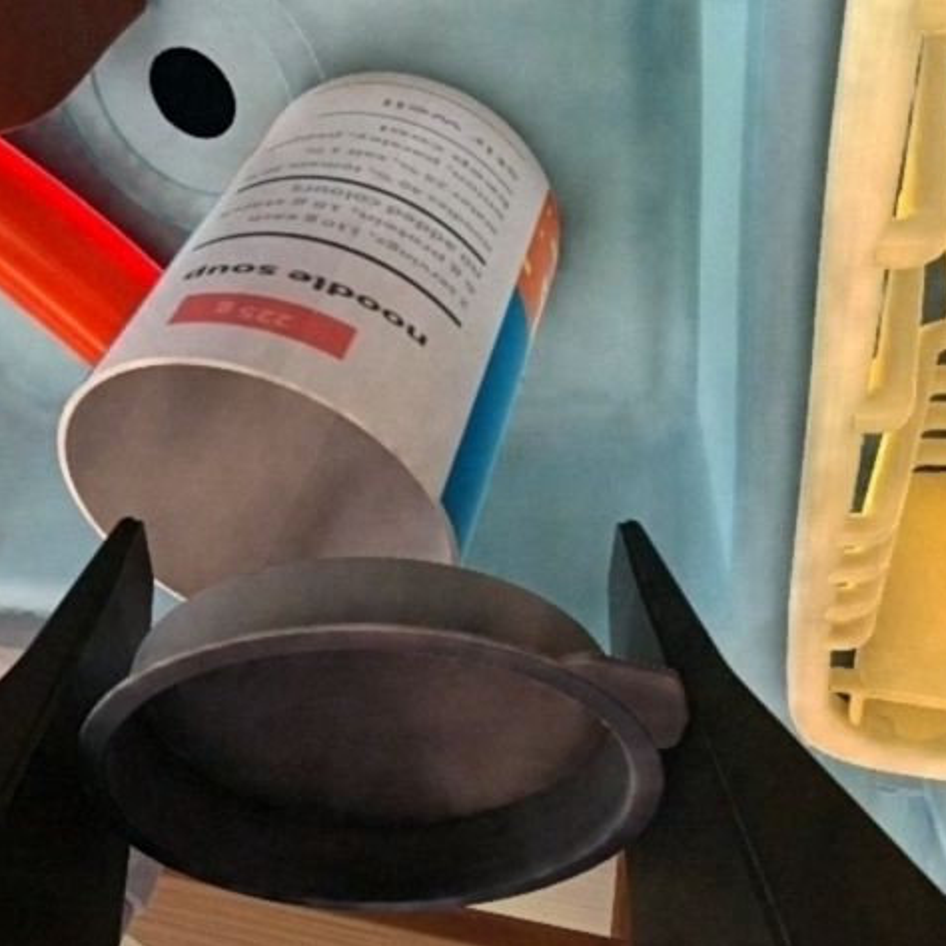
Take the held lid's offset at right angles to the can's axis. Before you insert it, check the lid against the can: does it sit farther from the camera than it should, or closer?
Closer

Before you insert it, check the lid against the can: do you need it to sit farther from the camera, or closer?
Farther

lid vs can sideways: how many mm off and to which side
24.6 mm, right

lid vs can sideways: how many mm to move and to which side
24.6 mm, left

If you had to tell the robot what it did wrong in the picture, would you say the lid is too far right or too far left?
I'd say it's too far right.

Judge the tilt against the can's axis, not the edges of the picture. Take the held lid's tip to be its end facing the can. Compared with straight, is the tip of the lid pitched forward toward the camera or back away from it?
The tip is pitched back away from the camera.

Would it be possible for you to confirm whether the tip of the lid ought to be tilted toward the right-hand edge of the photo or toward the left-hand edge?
It ought to be tilted toward the right-hand edge.
